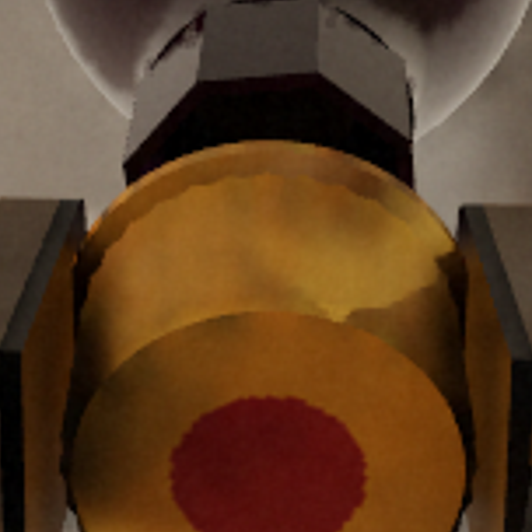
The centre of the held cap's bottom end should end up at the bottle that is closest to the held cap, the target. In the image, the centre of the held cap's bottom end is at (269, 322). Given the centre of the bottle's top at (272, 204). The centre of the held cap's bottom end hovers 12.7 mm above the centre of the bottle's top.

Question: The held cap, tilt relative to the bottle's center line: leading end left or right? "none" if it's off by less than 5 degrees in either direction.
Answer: none
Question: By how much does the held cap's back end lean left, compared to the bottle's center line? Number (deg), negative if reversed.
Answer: -1
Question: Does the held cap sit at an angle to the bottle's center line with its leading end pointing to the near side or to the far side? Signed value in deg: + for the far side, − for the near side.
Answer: -1
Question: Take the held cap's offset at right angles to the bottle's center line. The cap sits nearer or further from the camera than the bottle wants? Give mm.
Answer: Further, 3.7 mm.
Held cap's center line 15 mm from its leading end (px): (268, 435)
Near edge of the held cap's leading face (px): (279, 140)
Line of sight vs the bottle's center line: 29 degrees
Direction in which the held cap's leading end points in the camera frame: [0.01, -0.45, 0.89]
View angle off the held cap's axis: 33 degrees
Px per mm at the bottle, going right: 11.8
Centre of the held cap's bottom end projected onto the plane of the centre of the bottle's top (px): (273, 242)
